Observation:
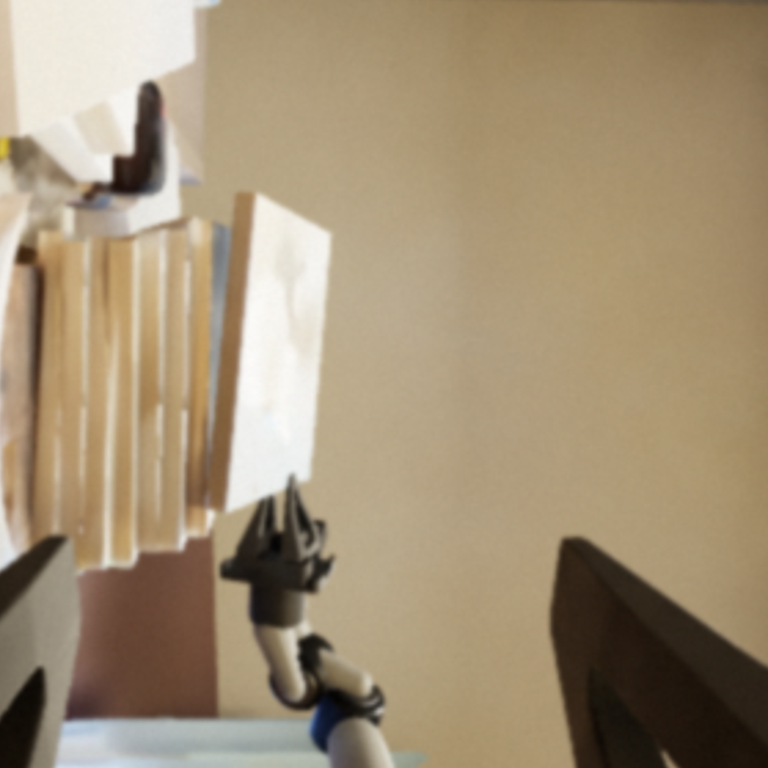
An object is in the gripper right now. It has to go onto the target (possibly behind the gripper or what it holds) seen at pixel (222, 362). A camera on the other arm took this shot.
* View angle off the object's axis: 71 degrees
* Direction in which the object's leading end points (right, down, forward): [-0.96, -0.06, 0.28]
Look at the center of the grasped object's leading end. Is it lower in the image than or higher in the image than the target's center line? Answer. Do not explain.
Higher
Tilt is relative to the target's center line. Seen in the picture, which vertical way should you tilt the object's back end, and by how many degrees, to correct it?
Up, 4°
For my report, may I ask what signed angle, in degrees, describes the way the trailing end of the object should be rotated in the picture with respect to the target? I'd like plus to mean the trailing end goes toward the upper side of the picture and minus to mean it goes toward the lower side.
+4°
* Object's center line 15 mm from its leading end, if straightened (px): x=283, y=351
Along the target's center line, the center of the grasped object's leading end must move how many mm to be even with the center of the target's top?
Hard to tell at this size: probably 24 to 113 mm. A closer look would help.
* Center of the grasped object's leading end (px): x=267, y=351
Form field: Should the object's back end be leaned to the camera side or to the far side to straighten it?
The back end should be leaned 16° to the far side.
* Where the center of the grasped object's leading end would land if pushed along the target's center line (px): x=222, y=350
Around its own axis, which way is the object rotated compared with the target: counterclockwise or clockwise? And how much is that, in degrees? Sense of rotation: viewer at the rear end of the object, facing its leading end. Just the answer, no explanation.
Clockwise, 6 degrees
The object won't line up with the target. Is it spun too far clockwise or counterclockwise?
It's spun 6° too far clockwise.
